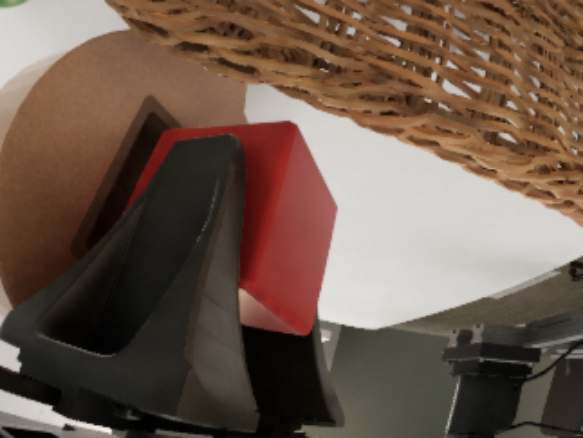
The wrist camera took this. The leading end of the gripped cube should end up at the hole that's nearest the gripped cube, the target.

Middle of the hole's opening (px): (167, 210)
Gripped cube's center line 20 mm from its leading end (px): (221, 229)
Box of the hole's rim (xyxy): [83, 108, 227, 300]
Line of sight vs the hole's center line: 46°
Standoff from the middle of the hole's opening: 3.9 mm
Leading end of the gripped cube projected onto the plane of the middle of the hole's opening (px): (166, 224)
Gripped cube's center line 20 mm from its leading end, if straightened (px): (219, 230)
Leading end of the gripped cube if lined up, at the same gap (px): (175, 211)
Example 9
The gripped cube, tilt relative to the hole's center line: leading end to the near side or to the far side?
Near side
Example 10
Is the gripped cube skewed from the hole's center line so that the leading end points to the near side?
Yes
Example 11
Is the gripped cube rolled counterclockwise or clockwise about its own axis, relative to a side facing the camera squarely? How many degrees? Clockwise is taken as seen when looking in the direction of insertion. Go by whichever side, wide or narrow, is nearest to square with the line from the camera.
25° clockwise
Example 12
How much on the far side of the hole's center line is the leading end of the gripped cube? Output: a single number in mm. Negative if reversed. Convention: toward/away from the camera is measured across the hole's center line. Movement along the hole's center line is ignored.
0.0
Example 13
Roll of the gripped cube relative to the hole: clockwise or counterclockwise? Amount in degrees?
4° clockwise
